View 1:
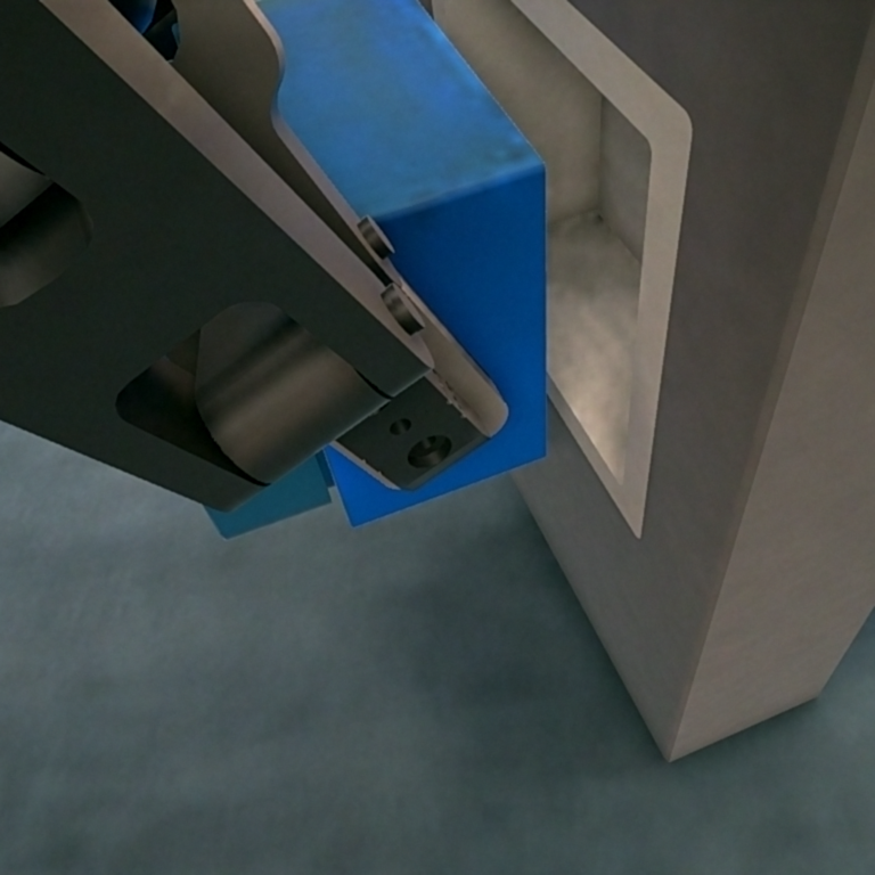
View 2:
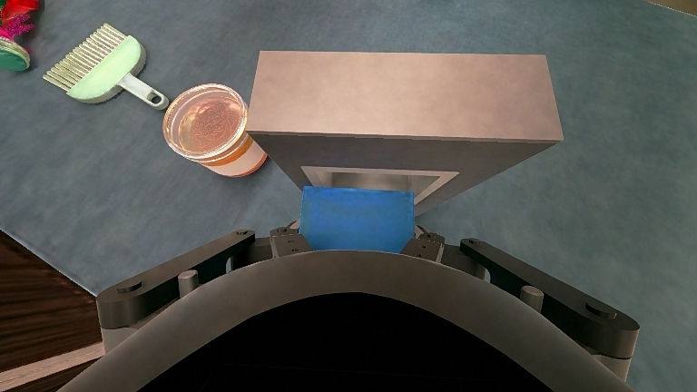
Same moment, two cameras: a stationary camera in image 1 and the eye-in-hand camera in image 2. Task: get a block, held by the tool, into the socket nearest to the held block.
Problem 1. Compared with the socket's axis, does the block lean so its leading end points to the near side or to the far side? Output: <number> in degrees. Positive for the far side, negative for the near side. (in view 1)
0.3
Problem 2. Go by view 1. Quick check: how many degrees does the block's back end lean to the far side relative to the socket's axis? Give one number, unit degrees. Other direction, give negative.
-0.3
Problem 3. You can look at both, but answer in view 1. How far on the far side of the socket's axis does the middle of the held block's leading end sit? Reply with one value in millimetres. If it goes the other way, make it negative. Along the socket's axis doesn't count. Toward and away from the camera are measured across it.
10.9
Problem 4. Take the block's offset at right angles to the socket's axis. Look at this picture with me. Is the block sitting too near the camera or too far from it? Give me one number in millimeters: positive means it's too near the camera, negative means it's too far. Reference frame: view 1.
-10.9 mm
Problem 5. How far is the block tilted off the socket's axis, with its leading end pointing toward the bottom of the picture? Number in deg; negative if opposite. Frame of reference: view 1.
1.0
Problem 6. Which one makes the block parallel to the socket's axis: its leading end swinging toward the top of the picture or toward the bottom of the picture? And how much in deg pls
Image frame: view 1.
1.0 degrees up
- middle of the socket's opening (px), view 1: (533, 219)
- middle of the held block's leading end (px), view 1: (470, 221)
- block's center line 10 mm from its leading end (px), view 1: (416, 238)
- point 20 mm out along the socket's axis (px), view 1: (417, 259)
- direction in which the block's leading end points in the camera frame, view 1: [0.93, -0.34, 0.13]
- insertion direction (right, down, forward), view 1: [0.93, -0.35, 0.12]
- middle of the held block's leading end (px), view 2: (357, 201)
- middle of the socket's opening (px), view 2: (372, 190)
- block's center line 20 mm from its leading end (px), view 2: (355, 229)
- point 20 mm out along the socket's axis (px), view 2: (371, 219)
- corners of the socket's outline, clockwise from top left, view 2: (315, 171), (441, 176), (409, 202), (329, 199)
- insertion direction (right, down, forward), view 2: [0.05, -0.97, 0.24]
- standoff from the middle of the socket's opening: 7.2 mm
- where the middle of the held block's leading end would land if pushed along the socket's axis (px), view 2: (357, 191)
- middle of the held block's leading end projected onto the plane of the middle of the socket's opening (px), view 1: (509, 207)
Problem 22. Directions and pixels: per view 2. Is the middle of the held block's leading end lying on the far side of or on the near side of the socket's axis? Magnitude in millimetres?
4.3 mm to the far side
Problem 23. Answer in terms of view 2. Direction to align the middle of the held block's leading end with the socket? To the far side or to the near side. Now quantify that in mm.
4.3 mm to the near side
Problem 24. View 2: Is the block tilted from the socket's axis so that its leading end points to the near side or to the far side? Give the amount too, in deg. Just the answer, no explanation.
1.0 degrees to the far side
